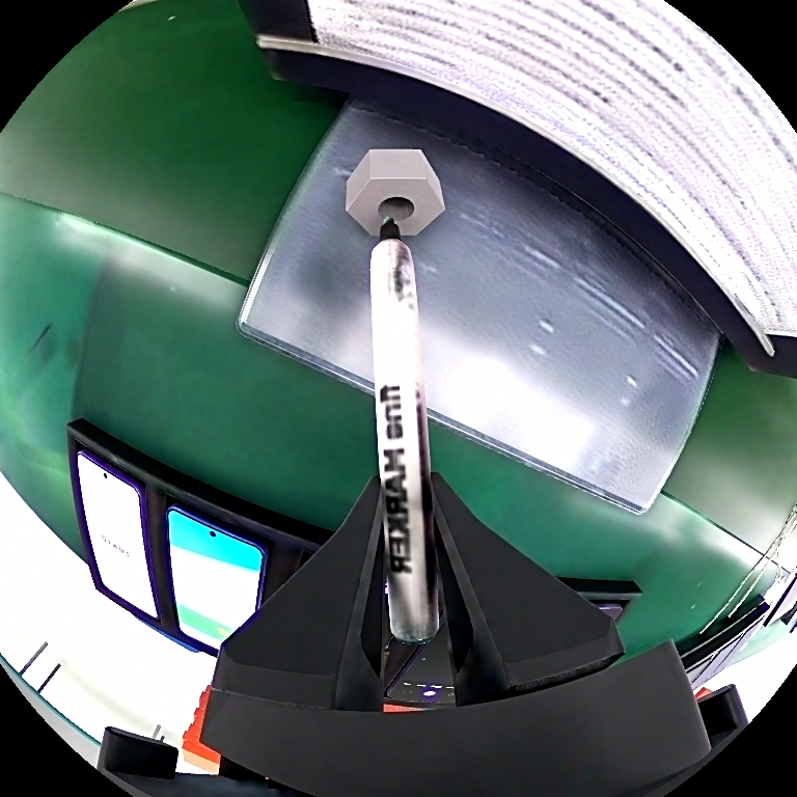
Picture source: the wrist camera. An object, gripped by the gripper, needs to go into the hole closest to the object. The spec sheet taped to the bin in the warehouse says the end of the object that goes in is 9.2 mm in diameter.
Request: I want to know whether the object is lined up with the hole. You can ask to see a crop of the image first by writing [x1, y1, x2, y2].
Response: [330, 190, 450, 310]
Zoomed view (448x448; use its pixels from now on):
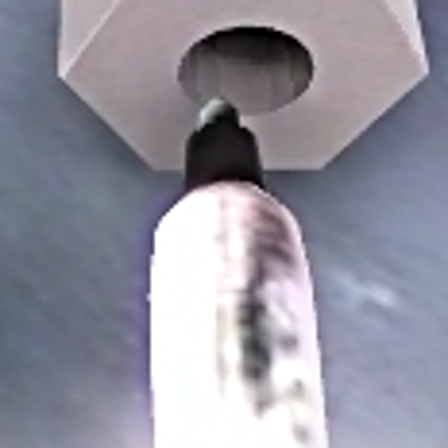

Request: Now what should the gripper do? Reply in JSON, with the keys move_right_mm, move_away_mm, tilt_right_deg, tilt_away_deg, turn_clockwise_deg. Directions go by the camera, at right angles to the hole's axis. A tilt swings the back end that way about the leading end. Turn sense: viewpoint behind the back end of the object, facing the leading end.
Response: {"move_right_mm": 3.3, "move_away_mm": -1.6, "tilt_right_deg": 0, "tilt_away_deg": -1, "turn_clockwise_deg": 0}
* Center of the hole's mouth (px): [246, 72]
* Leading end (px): [218, 103]
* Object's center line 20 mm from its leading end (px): [227, 242]
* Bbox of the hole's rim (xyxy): [178, 26, 313, 115]
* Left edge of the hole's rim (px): [177, 78]
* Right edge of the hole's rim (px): [314, 68]
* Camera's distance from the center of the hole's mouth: 14.4 cm
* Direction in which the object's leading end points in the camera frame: [-0.06, -0.98, 0.18]
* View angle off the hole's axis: 46°
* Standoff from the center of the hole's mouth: 3.0 mm
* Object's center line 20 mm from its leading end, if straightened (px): [228, 240]
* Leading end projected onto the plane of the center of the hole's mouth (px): [217, 84]
